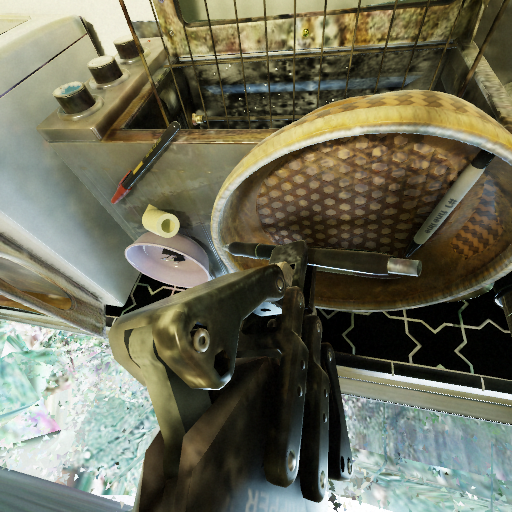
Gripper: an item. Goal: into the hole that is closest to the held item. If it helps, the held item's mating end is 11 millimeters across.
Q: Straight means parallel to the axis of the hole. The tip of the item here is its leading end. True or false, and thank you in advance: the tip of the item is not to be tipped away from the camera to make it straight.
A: True

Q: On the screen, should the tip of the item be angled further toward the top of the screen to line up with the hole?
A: Yes

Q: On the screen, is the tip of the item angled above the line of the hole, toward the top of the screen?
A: No

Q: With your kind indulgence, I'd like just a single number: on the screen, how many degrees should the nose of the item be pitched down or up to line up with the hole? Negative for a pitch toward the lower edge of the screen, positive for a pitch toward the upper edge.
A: +9°
